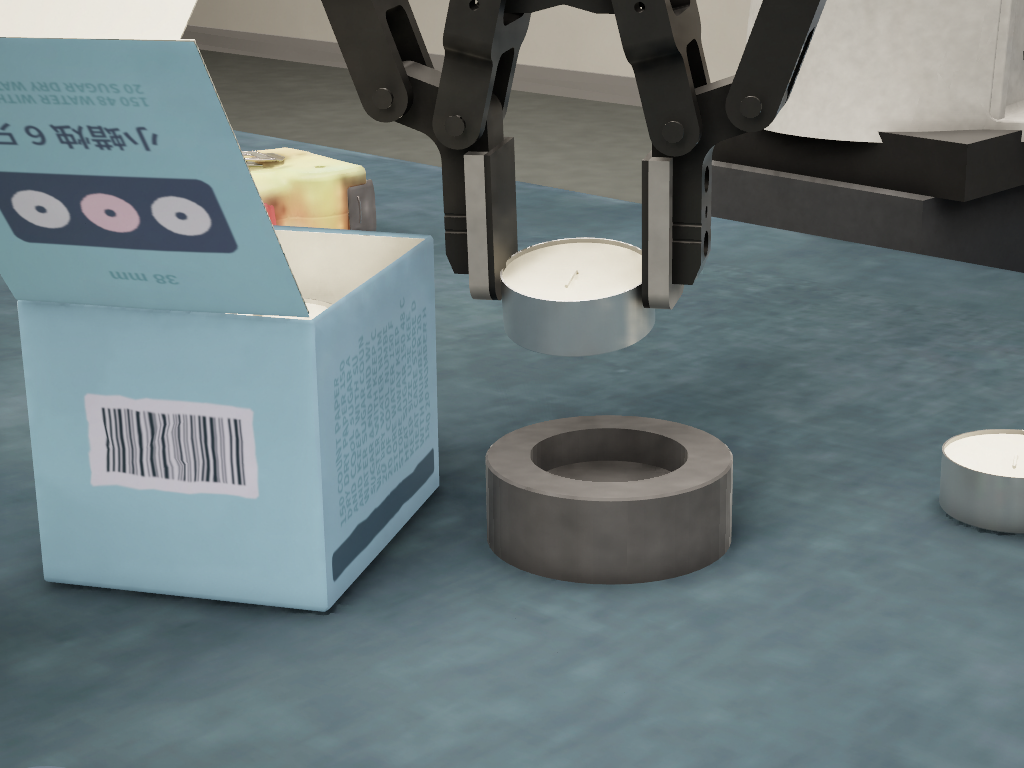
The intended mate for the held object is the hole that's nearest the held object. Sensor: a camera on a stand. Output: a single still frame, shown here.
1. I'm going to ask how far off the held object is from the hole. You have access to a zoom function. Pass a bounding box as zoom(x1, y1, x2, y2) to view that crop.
zoom(440, 200, 820, 580)
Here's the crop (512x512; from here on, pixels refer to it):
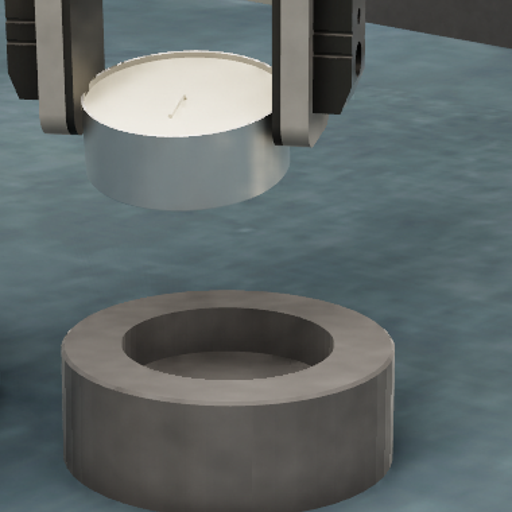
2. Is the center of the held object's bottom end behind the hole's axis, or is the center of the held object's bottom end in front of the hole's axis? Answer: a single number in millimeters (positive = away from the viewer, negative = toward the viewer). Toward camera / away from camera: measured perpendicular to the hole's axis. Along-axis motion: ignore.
8.8
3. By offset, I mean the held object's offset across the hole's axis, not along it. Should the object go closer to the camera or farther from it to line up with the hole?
Closer
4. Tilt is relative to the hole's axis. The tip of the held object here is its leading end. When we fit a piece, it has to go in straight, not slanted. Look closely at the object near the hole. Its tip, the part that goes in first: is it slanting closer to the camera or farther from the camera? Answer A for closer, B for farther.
B
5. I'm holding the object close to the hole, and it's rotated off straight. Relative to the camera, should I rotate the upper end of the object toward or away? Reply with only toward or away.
away
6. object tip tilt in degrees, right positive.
3
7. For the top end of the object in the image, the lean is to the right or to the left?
left
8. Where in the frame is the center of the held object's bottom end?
(187, 165)
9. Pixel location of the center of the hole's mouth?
(227, 342)
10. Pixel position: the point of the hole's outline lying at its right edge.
(334, 342)
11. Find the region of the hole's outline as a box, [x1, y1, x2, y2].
[121, 307, 334, 379]
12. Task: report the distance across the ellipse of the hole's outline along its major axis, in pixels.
213 px
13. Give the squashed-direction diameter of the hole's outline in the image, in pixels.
73 px
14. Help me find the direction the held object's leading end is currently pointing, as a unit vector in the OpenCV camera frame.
[0.06, 0.88, 0.46]
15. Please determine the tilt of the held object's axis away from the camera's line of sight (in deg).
64°
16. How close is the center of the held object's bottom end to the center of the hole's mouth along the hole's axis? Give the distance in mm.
31.7 mm
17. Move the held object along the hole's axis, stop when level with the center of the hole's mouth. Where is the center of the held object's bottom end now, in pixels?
(188, 326)
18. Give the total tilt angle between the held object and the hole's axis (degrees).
10°
